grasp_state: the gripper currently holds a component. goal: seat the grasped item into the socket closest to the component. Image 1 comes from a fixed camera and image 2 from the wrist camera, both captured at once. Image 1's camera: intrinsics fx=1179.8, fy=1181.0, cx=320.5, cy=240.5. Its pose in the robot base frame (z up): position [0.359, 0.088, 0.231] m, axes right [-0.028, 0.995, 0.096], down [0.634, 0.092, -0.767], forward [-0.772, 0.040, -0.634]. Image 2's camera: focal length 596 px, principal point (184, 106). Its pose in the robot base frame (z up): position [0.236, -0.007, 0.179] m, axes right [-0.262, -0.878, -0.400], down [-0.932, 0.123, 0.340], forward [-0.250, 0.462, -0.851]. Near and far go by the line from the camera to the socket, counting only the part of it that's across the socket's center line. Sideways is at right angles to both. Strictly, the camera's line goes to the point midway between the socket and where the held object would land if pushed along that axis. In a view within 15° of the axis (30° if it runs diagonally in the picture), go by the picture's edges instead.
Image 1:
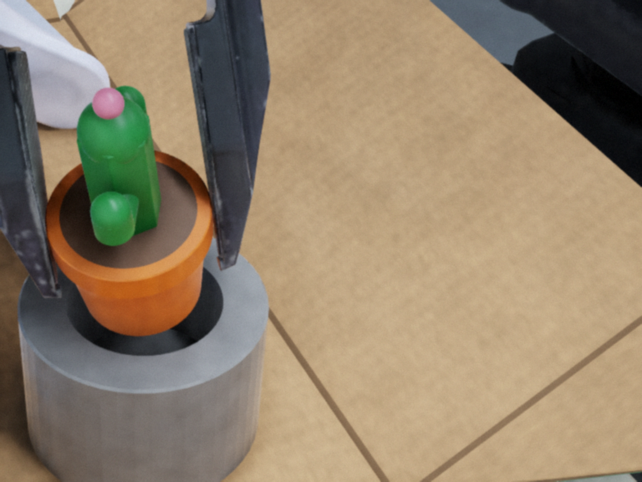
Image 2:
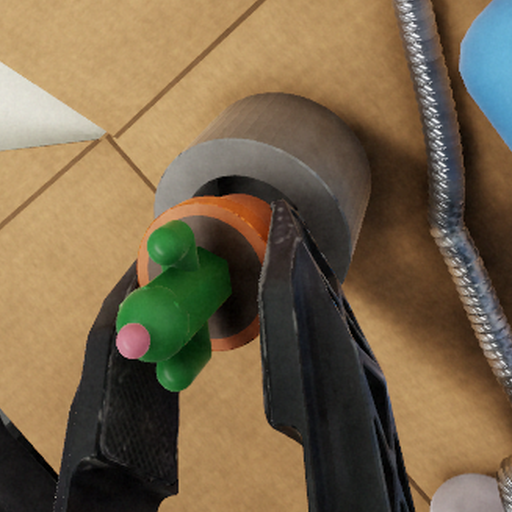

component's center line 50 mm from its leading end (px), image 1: (116, 147)
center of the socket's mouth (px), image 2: (245, 233)
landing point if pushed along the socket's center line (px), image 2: (247, 234)
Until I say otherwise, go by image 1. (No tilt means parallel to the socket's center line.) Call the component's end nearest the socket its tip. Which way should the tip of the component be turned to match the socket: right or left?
Left
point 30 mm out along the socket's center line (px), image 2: (206, 299)
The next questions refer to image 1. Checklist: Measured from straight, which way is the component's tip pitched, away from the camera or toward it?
The tip is pitched 15° away from the camera.
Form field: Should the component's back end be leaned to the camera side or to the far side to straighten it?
The back end should be leaned 15° to the far side.
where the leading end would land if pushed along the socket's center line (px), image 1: (142, 299)
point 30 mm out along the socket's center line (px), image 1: (145, 198)
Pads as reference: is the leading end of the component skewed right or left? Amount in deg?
left, 1 degree
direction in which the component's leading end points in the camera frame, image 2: [0.40, -0.07, 0.91]
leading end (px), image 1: (142, 286)
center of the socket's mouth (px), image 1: (145, 299)
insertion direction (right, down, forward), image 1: [-0.10, 0.77, 0.63]
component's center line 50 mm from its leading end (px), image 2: (164, 312)
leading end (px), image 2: (242, 242)
